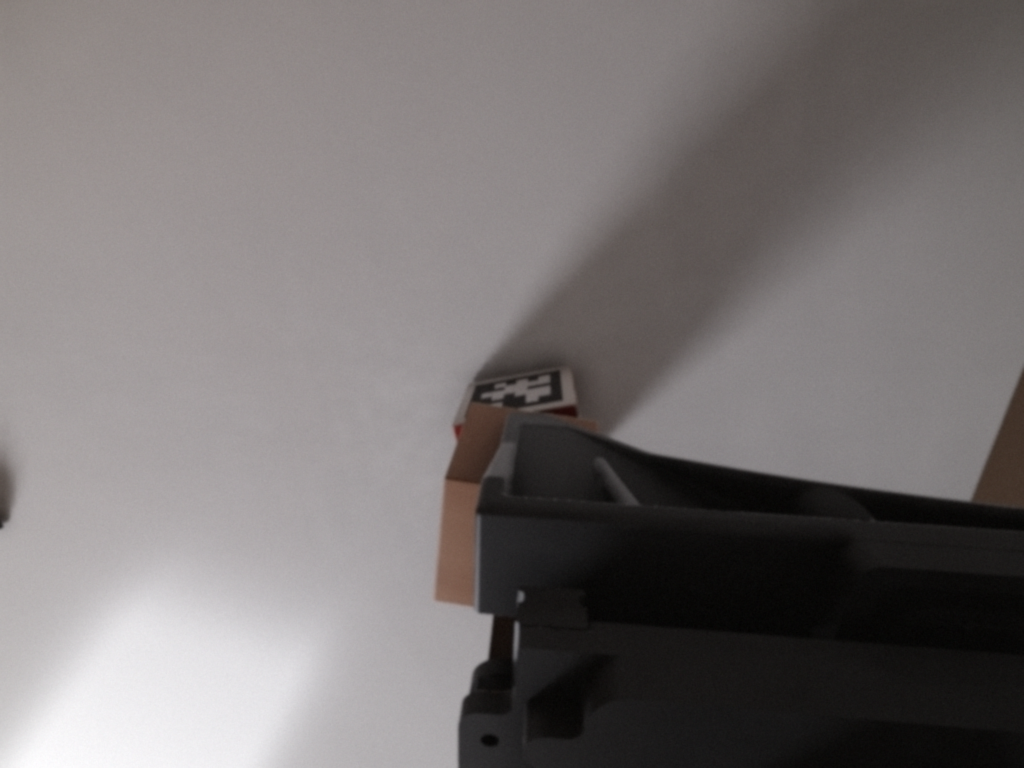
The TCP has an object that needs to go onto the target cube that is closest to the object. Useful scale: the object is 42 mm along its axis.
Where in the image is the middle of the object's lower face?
(526, 464)
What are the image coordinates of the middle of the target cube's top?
(525, 471)
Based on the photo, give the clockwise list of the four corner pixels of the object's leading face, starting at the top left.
(471, 400), (599, 420), (577, 523), (459, 505)
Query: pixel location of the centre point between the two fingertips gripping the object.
(526, 473)
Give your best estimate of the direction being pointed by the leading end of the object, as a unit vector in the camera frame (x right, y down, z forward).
[0.08, -0.39, 0.92]
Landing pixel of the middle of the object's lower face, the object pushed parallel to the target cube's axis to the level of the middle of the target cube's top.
(526, 460)
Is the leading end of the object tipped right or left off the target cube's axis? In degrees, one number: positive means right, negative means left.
2
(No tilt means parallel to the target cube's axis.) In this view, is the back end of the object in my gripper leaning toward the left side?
Yes
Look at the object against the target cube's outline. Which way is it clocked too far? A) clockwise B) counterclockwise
A
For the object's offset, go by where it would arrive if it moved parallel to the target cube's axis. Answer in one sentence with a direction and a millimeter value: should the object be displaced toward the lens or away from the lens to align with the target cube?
It should be displaced 3.8 mm away from the lens.
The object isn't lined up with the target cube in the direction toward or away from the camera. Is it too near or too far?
Too near
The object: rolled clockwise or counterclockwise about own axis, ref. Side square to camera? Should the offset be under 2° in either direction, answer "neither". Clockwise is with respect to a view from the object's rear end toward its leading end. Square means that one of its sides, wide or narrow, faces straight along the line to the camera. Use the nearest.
Clockwise
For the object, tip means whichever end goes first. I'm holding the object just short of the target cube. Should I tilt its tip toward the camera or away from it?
Away from the camera.
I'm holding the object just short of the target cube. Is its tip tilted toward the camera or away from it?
Toward the camera.
